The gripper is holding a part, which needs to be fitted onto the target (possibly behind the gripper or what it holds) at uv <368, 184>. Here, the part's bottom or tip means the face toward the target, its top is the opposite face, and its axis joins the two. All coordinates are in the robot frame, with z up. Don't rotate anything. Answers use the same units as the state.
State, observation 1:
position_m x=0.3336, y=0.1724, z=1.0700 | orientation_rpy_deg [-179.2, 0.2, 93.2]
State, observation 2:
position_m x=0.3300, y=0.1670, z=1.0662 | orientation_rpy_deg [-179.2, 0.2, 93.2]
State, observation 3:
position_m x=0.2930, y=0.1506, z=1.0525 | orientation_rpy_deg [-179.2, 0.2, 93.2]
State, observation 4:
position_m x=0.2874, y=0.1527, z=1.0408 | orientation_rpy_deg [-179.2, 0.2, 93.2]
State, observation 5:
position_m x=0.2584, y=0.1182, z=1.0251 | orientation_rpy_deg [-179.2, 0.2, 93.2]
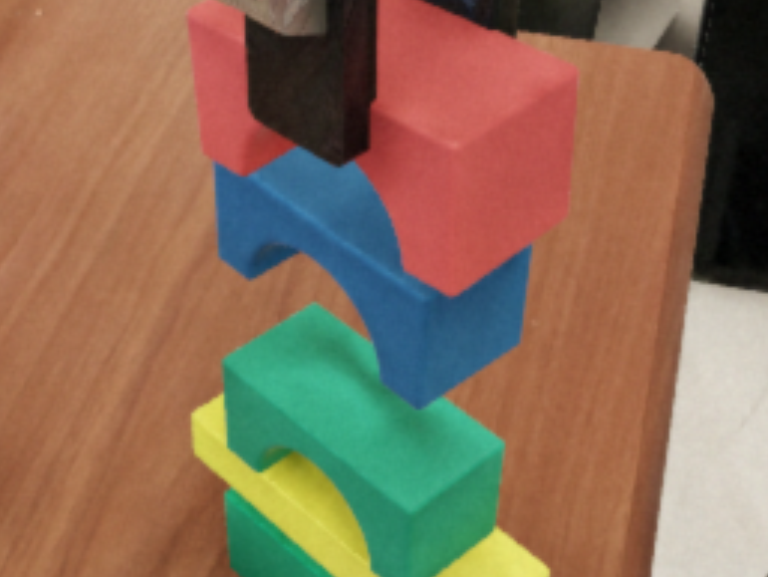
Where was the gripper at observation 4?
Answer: x=0.2874, y=0.1527, z=1.0408
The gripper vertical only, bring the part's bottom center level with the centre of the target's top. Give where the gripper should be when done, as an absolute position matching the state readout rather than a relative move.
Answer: x=0.2584, y=0.1182, z=1.0074
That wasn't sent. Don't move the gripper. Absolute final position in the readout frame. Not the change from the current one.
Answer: x=0.2584, y=0.1182, z=1.0251
